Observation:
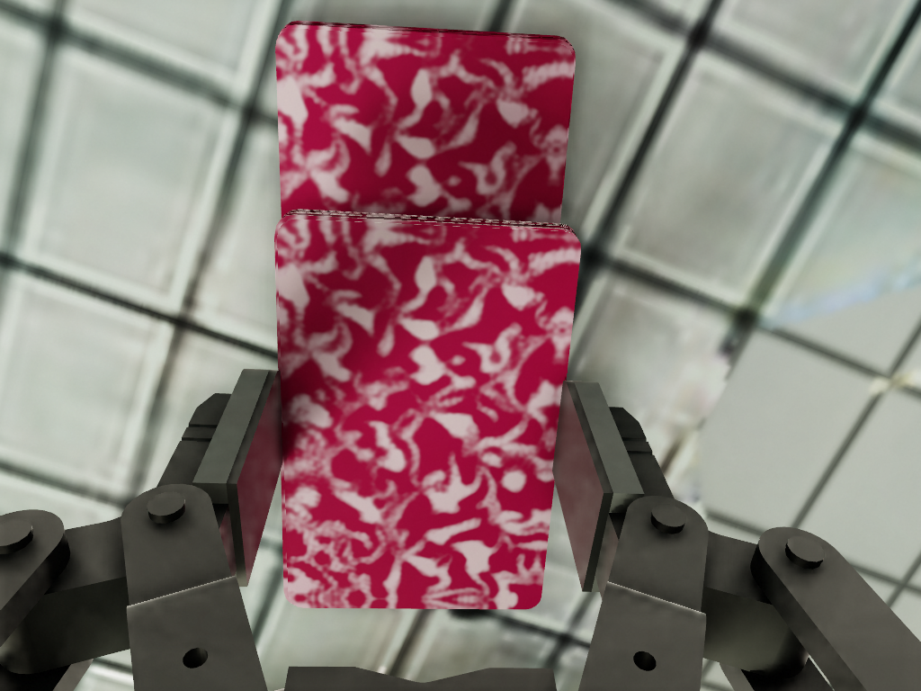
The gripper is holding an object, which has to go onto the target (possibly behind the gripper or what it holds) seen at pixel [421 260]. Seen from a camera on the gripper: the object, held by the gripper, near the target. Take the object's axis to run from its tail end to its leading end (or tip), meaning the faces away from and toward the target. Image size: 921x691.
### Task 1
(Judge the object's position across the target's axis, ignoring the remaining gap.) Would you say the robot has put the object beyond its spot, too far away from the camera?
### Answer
Yes
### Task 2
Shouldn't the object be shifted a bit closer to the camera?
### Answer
Yes
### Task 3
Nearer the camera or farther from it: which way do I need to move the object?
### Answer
Nearer the camera.
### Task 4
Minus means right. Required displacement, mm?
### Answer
-1 mm
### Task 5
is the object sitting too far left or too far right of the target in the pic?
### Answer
too far left
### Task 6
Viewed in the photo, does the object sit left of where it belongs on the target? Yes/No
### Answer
Yes
